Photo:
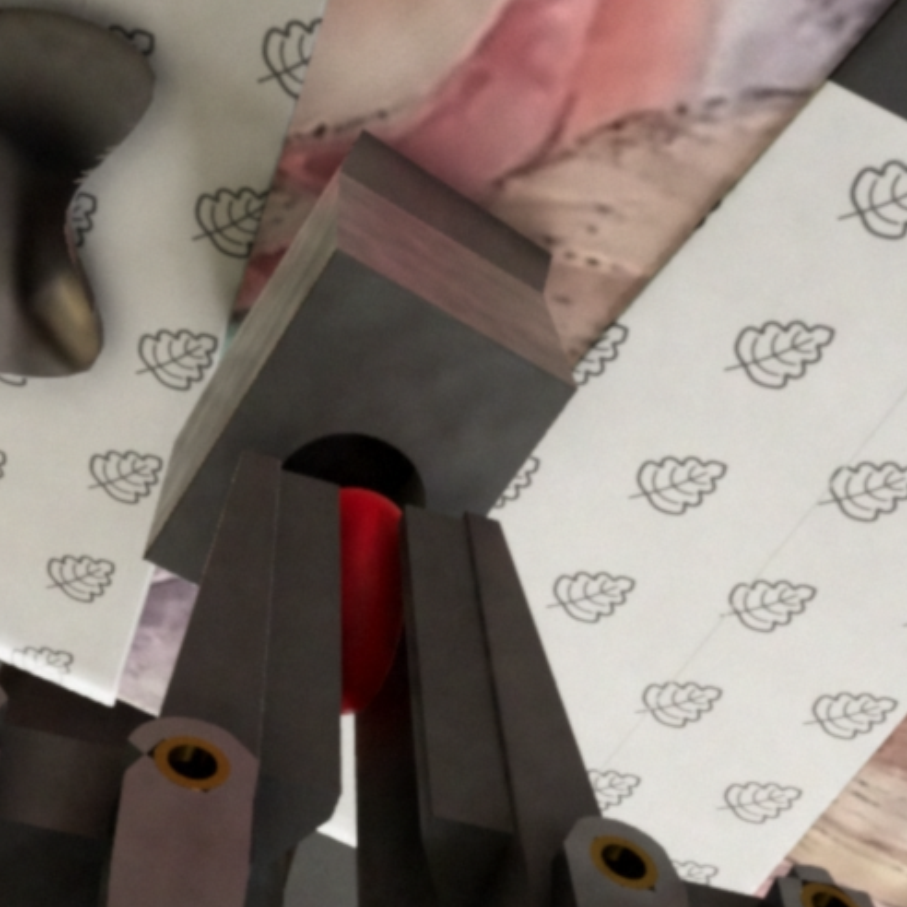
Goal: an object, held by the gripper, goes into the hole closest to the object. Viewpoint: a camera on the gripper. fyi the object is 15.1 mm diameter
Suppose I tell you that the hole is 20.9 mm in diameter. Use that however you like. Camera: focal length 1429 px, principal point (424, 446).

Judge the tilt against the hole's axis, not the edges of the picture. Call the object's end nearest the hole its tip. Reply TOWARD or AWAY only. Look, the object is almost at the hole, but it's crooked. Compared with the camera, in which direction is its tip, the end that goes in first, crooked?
TOWARD
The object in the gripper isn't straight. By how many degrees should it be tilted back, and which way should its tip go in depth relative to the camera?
7°, tip away from the camera
